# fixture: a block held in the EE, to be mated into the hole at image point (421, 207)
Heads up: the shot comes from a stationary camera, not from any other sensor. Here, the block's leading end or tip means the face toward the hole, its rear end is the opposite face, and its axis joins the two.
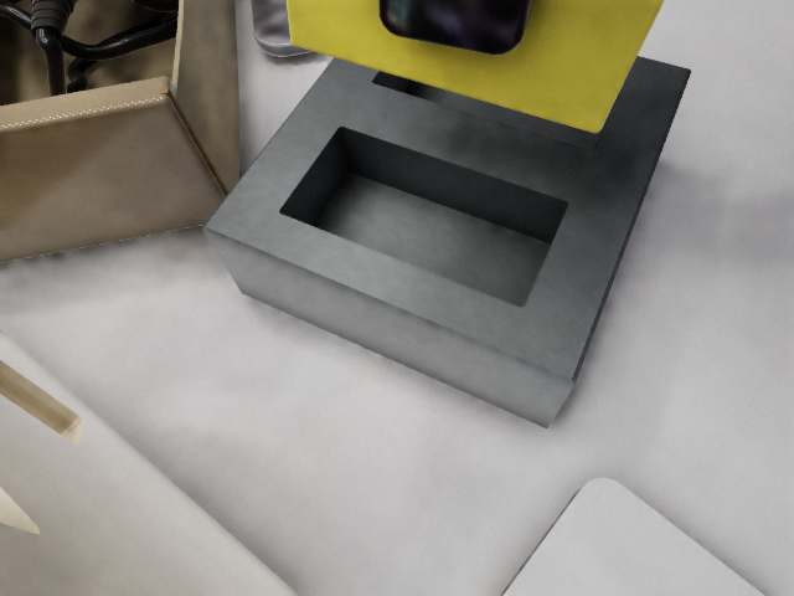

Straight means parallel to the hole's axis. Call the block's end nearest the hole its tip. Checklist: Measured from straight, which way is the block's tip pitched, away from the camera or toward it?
The tip is pitched 2° toward the camera.

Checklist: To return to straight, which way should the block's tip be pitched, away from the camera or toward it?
The tip should be pitched 2° away from the camera.

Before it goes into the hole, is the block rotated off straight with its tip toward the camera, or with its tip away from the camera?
It's rotated with its tip toward the camera.

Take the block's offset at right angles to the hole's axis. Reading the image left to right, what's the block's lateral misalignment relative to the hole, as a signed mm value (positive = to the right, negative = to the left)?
+7.8 mm

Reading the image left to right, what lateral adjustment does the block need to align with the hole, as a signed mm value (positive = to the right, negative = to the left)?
-7.8 mm

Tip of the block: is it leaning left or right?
Left.

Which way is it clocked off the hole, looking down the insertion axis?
Counterclockwise

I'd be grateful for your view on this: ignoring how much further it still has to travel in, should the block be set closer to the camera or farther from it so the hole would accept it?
closer

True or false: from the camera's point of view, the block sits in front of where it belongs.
False

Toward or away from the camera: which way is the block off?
Away from the camera
